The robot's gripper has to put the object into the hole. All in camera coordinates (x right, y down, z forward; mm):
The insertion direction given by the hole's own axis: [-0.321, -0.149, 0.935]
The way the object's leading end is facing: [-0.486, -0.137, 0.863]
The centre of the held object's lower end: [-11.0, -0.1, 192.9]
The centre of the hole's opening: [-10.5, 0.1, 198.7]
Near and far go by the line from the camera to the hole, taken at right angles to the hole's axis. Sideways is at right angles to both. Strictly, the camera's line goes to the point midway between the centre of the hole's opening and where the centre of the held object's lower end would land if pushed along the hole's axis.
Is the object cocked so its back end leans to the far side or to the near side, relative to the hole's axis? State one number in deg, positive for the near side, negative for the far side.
-9
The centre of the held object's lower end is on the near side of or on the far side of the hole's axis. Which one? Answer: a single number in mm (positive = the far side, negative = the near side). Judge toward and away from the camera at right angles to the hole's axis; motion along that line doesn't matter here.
-3
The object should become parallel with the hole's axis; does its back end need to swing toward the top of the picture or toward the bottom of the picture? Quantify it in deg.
down, 5°
